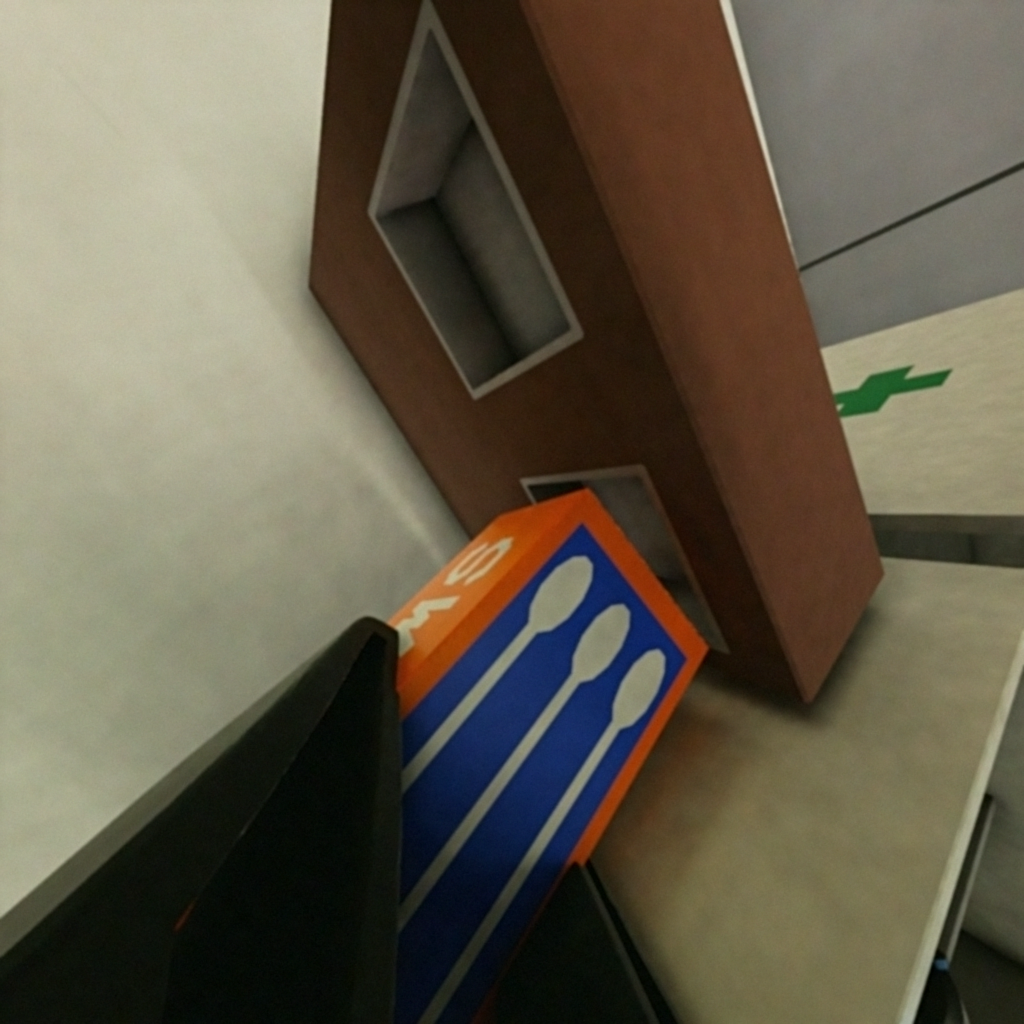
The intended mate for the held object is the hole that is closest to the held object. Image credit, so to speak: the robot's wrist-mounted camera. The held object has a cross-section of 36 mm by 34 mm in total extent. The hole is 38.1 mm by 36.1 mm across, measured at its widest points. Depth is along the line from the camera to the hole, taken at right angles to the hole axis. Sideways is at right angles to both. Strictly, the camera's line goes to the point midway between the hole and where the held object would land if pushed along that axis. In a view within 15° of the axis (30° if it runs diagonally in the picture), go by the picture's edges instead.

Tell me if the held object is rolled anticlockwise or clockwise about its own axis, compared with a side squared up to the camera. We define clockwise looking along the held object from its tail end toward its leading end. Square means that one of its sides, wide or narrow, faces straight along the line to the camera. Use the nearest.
Clockwise
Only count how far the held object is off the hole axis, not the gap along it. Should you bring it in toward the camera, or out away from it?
Out away from it
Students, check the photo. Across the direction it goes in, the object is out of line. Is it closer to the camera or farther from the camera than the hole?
Closer
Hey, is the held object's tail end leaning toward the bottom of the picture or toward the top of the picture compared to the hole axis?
Down
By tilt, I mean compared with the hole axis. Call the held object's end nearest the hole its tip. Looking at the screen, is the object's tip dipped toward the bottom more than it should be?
No
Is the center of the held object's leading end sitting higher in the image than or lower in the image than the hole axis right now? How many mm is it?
0.5 mm higher
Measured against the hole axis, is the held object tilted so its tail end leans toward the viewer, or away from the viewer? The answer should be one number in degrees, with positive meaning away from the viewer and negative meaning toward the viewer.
0
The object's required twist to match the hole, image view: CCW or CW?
CW
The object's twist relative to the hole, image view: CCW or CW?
CCW
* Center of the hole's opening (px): (611, 555)
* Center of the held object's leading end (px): (590, 572)
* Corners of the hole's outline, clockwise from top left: (526, 485), (639, 474), (719, 645), (593, 604)
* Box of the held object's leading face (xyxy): [499, 486, 710, 648]
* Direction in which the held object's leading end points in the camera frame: [0.65, -0.63, 0.42]
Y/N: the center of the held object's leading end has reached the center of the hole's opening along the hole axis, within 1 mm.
No
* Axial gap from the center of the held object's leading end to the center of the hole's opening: 8.0 mm
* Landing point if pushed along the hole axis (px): (614, 548)
